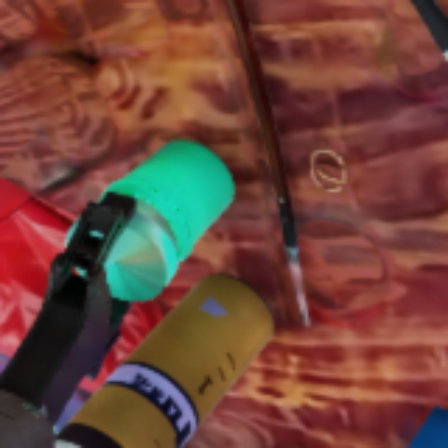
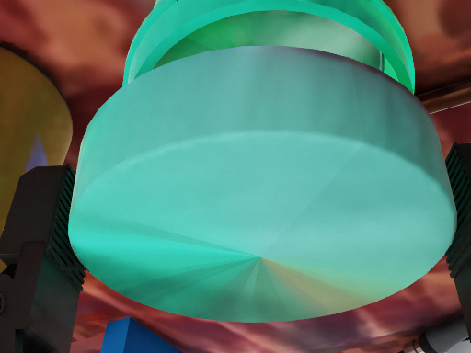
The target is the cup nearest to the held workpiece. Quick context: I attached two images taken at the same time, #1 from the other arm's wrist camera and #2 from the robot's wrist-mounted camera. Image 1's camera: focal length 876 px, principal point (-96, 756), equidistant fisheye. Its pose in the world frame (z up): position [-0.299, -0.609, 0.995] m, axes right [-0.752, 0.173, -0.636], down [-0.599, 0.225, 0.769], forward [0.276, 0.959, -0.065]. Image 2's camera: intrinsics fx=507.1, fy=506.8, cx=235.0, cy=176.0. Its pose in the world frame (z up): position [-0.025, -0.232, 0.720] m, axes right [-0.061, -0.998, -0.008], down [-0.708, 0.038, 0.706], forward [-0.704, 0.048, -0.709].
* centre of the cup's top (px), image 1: (137, 231)
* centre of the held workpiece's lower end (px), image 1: (125, 246)
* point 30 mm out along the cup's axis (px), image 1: (110, 257)
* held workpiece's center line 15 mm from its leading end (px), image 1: (115, 261)
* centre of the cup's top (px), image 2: (268, 133)
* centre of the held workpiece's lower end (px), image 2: (258, 184)
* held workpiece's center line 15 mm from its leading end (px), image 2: (260, 254)
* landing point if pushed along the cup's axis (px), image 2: (256, 135)
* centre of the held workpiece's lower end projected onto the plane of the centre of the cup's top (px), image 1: (138, 234)
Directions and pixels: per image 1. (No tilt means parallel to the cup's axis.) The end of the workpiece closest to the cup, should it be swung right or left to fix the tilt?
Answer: It should be swung right.
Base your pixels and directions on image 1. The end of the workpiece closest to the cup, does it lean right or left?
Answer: It leans left.
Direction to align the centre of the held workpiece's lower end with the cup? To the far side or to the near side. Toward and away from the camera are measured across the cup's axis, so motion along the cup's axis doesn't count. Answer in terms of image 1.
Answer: near side
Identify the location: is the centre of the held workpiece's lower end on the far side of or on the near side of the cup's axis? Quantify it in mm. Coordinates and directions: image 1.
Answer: far side, 2.1 mm
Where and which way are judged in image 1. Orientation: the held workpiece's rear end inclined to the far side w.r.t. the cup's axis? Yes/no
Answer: no
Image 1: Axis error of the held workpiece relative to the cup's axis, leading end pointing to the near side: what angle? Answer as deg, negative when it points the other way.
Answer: -4
